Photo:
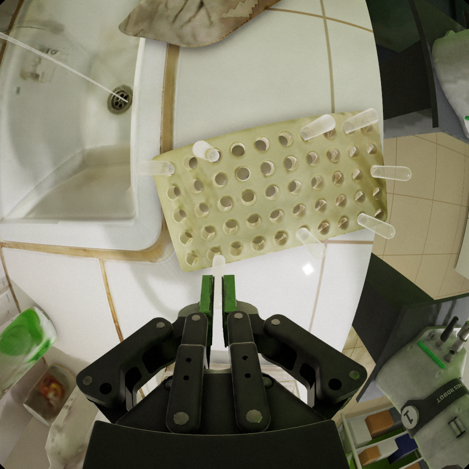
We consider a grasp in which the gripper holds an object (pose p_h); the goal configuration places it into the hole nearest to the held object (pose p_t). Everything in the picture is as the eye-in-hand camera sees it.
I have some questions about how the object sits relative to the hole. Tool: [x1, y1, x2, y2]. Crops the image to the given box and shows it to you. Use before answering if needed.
[180, 220, 280, 320]
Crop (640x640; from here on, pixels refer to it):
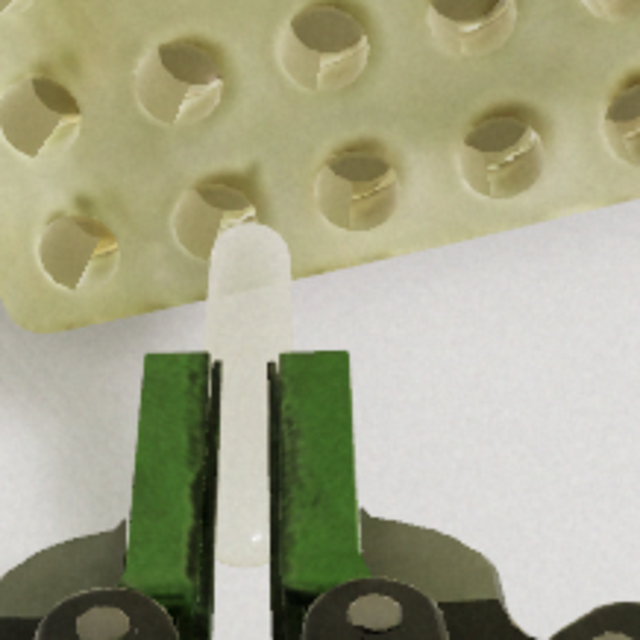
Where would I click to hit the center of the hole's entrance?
(215, 223)
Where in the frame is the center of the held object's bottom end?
(250, 258)
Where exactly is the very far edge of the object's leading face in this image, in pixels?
(241, 293)
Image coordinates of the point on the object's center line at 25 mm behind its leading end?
(248, 335)
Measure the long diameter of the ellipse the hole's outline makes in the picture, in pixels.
85
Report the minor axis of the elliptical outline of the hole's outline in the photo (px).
77
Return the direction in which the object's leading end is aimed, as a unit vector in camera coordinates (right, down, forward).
[-0.05, -0.29, 0.96]
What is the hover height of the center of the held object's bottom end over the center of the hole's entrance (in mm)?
3.4
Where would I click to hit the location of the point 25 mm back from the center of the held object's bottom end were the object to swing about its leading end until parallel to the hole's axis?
(233, 333)
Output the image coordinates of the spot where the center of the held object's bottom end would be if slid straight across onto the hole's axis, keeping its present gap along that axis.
(212, 232)
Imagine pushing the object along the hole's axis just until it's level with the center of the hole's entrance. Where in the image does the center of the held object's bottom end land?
(252, 249)
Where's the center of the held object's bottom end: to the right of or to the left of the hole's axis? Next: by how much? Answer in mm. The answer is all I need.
6.1 mm right
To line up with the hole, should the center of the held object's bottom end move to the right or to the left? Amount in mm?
6.1 mm left
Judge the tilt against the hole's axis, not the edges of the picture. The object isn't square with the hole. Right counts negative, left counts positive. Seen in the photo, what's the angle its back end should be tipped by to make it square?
4°
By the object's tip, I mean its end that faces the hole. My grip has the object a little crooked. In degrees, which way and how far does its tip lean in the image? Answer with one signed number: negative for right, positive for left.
4°
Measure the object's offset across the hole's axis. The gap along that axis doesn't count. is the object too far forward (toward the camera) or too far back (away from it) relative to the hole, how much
too far back, 2.5 mm
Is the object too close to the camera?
No.
